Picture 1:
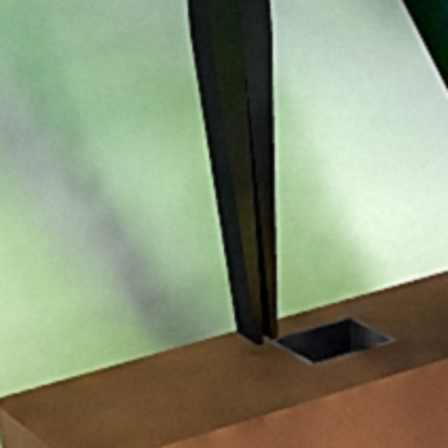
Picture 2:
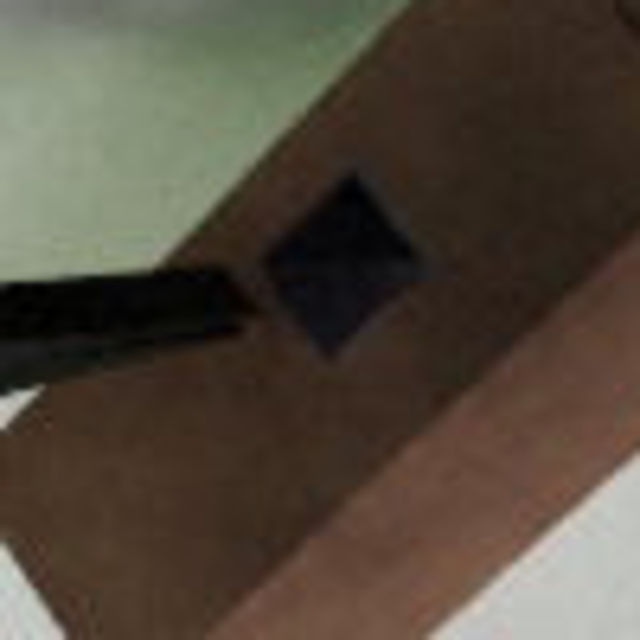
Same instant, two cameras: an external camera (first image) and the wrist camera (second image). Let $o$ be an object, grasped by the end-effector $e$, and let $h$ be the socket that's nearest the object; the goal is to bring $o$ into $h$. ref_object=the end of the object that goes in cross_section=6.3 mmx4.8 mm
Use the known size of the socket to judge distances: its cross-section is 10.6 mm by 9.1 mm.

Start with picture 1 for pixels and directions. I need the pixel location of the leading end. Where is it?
[257, 335]
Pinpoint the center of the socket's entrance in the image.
[332, 340]
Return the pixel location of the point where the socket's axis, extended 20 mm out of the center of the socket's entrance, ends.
[320, 178]
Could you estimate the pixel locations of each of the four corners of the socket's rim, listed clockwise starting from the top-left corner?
[274, 340], [349, 319], [390, 340], [314, 363]
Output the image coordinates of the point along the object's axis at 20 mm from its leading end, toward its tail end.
[243, 175]
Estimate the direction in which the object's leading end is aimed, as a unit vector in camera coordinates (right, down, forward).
[0.06, 0.88, 0.47]
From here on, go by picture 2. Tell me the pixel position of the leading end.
[230, 300]
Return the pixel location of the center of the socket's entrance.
[340, 265]
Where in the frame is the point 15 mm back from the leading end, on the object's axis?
[116, 320]
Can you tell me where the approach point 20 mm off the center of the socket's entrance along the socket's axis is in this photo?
[185, 272]
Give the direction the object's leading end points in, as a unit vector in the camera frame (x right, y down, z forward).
[0.62, -0.12, 0.78]
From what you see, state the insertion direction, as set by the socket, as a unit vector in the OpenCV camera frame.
[0.63, -0.05, 0.77]
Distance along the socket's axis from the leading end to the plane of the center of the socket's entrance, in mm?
2 mm
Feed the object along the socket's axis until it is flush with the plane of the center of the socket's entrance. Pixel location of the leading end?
[243, 299]
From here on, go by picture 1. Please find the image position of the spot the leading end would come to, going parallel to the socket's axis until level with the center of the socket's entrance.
[258, 348]
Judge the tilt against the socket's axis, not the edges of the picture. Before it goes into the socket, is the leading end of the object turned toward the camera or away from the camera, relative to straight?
away
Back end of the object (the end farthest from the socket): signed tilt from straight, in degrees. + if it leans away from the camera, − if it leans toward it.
-4°
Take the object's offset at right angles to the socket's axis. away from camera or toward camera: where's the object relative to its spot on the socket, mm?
toward camera, 1 mm
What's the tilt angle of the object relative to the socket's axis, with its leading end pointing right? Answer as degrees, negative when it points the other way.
0
